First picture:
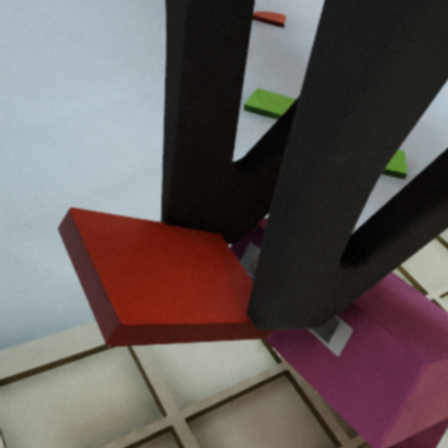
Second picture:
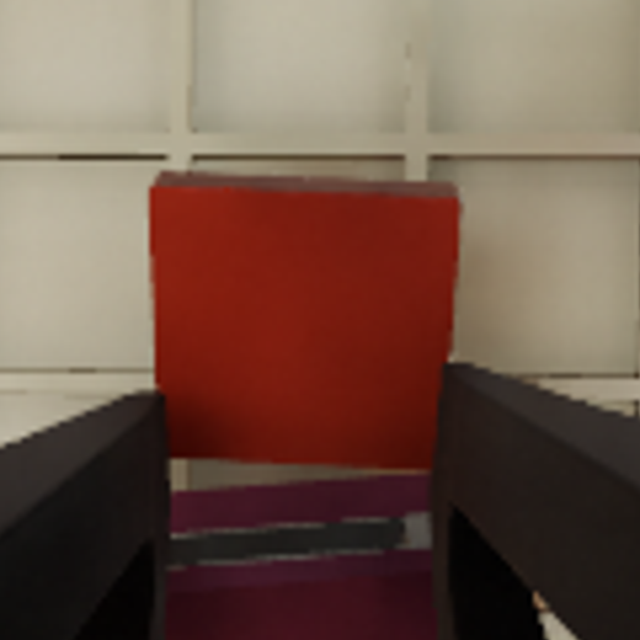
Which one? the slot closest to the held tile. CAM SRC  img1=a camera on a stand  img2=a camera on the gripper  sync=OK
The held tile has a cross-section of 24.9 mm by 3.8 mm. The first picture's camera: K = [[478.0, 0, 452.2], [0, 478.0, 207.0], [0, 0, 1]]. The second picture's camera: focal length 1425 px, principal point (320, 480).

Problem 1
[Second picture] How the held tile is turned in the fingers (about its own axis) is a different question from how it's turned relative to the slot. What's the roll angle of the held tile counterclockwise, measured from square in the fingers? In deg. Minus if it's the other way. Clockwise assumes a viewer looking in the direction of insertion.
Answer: -4

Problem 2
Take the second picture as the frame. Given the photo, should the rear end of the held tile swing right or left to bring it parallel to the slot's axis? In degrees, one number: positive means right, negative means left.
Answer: -3

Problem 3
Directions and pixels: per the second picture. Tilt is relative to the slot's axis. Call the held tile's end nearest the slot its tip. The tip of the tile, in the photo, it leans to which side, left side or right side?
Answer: left

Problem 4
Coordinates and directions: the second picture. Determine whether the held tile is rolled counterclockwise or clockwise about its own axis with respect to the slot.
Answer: clockwise

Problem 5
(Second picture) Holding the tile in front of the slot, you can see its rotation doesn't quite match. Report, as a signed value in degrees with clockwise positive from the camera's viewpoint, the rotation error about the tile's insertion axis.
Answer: +9 degrees
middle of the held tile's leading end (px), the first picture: (242, 281)
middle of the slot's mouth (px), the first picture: (291, 294)
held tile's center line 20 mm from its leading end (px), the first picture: (124, 273)
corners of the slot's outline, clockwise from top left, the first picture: (258, 251), (340, 322), (328, 344), (247, 270)
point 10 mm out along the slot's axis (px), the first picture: (249, 294)
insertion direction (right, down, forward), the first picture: [0.43, 0.17, 0.89]
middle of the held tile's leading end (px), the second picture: (301, 454)
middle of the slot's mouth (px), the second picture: (268, 543)
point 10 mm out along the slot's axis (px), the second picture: (262, 449)
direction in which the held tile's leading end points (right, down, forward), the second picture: [-0.02, 0.86, 0.51]
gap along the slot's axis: 9 mm
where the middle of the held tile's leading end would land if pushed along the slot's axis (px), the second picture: (305, 543)
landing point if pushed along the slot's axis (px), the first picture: (281, 283)
